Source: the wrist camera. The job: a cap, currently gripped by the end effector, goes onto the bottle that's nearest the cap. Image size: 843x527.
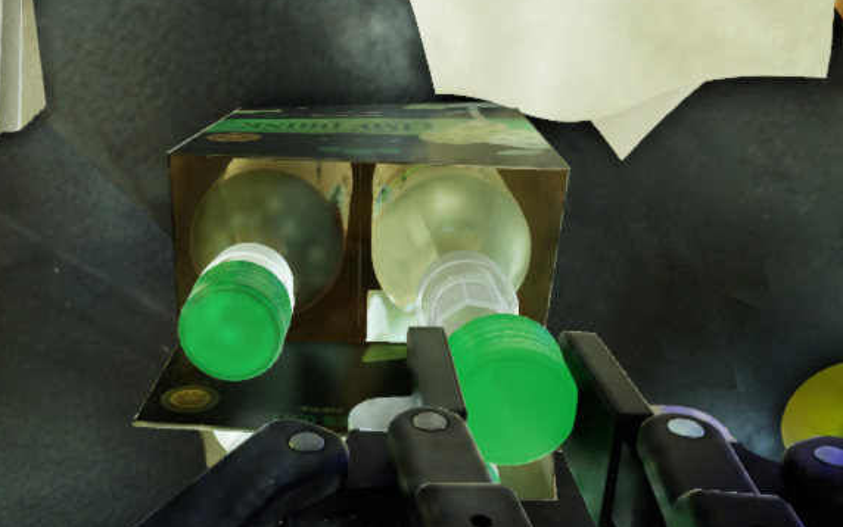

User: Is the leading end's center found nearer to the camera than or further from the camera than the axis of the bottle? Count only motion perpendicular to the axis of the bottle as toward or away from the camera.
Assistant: Nearer
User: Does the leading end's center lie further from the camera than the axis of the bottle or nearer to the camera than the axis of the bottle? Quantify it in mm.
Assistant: Nearer, 3 mm
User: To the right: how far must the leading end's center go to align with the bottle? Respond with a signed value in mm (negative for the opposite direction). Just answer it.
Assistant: -3
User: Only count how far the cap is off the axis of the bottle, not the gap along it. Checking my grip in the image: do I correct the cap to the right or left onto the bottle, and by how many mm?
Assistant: Left, 3 mm
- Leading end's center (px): (496, 366)
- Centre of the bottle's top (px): (474, 339)
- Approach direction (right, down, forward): [0.07, -0.35, 0.94]
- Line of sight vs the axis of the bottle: 25°
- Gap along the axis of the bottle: 22 mm
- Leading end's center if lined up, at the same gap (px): (485, 381)
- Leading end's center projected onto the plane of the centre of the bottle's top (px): (484, 325)
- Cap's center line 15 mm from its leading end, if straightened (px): (507, 401)
